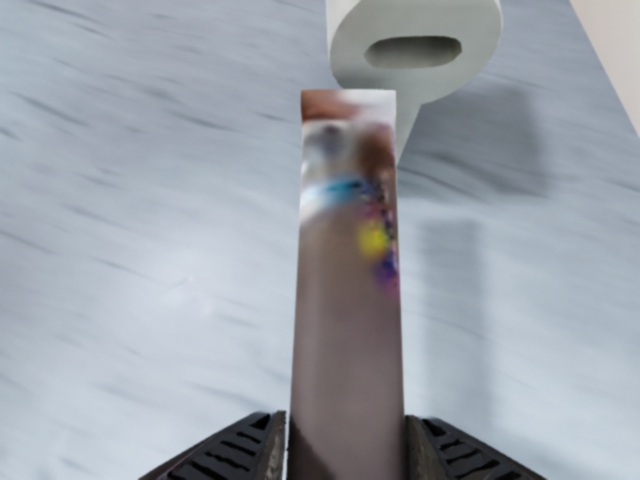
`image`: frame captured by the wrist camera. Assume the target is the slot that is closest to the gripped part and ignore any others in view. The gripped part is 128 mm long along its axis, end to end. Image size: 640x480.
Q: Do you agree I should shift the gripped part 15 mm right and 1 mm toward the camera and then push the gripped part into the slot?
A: No. Swing the gripped part's tail end 3.5° right, pivoting on its leading end. Then make that move, and guide it straight in.
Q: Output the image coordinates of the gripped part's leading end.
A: [348, 89]
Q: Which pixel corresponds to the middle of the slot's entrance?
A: [412, 53]
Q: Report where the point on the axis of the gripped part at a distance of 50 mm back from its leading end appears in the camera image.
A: [346, 301]
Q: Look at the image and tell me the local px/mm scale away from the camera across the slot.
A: 3.3
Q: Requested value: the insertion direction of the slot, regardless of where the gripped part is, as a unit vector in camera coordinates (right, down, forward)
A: [-0.03, -0.93, 0.36]
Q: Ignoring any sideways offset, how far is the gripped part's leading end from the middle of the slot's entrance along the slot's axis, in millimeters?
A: 7 mm
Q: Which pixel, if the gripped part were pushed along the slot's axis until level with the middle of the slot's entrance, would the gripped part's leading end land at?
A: [346, 67]
